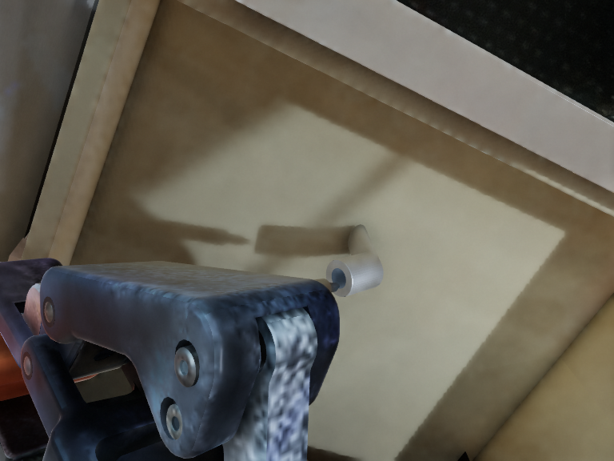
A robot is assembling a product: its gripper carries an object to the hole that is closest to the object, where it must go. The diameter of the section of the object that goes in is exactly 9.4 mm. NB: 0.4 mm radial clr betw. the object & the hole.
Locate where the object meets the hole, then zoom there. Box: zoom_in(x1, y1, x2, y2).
zoom_in(280, 250, 380, 350)
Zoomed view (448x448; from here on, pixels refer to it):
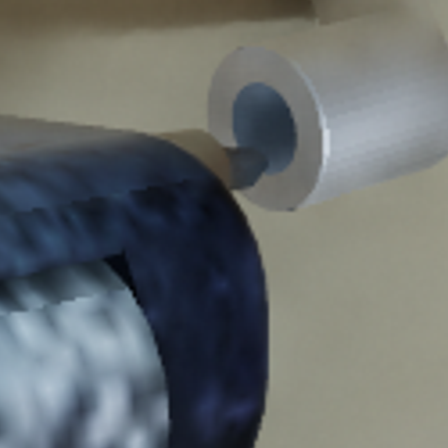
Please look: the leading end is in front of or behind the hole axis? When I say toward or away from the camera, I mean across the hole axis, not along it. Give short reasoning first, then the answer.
Leading end at [265, 161], hole at [263, 128]
Gap along the axis ≈ 2.1 mm
Pushed straight in, it lands at [279, 157]
Its miss has a component of 7.7 px toward the viewer
Scale that way ≈ 6.09 px/mm
Offset = 7.7 / 6.09 = 1.3 mm
Answer: in front
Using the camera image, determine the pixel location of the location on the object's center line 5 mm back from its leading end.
[236, 166]
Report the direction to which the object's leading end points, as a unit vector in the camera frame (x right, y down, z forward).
[0.67, -0.03, 0.74]
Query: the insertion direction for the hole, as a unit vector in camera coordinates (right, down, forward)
[0.76, -0.14, 0.63]
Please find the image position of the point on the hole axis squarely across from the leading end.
[249, 132]
